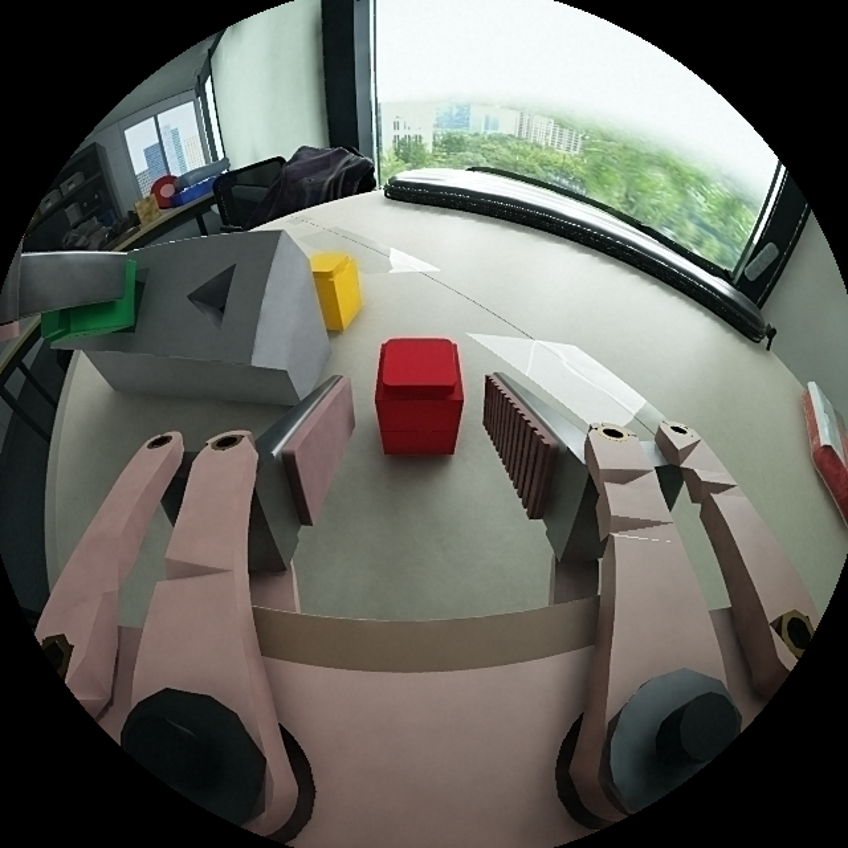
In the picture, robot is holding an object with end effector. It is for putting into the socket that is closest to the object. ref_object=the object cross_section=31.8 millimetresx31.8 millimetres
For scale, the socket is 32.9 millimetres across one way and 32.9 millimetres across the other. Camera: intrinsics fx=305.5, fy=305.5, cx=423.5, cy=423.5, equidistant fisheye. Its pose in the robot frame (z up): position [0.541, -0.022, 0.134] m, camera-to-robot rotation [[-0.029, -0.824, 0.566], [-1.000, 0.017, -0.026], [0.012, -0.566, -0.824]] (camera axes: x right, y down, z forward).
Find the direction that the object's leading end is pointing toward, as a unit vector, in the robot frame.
[0.79, -0.03, -0.61]
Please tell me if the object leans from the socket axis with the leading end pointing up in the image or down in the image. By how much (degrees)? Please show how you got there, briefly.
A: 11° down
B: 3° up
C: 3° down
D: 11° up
Leading end at (118, 298)
10 mm back along its center line: (103, 299)
If it were straight, that would be at (104, 295)
The difference has a component of 4.0 px down in the image
At about 2.11 px/mm, that's 4.0 / 2.11 = 1.9 mm
Its back end leans asin(1.9 / 10) = 11° that way, so its leading end points up in the image
=> D
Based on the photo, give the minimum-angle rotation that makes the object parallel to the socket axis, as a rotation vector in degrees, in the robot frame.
[1, 11, 1]
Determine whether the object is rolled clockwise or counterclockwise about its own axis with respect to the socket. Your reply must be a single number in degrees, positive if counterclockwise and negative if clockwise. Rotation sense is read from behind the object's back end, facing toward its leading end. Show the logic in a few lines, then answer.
Across its leading end, its midline runs from (118, 329) to (119, 268)
Matched to the socket, that would run from (116, 330) to (121, 267)
So it's rolled about 8° counterclockwise
=> 8
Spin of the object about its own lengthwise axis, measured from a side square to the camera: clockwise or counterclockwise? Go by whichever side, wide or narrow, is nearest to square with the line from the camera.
counterclockwise
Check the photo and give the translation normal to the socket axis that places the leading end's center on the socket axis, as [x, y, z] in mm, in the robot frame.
[-0.3, -0.1, -0.3]
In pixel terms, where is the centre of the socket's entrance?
(124, 301)
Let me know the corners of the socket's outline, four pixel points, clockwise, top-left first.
(117, 273), (149, 267), (135, 333), (104, 332)
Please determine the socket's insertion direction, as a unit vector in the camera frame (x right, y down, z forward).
[-0.03, -0.11, 0.99]
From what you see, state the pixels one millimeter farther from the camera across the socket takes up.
0.9
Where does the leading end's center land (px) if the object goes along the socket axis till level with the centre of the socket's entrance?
(124, 300)
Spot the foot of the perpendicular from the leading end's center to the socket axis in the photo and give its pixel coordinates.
(118, 299)
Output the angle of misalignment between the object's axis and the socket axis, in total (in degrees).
11°
